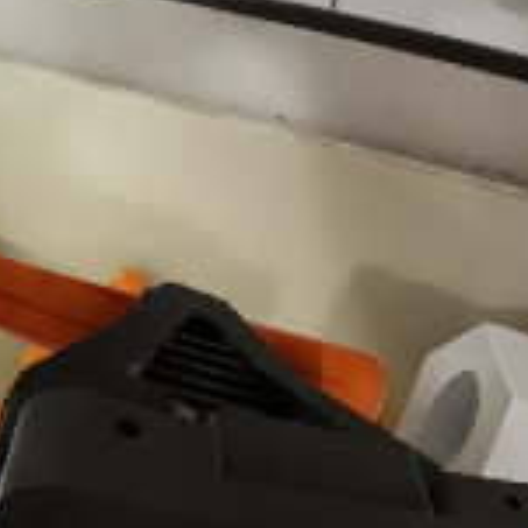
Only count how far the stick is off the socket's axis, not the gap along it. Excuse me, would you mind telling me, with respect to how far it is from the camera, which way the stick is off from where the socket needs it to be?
Too far from the camera
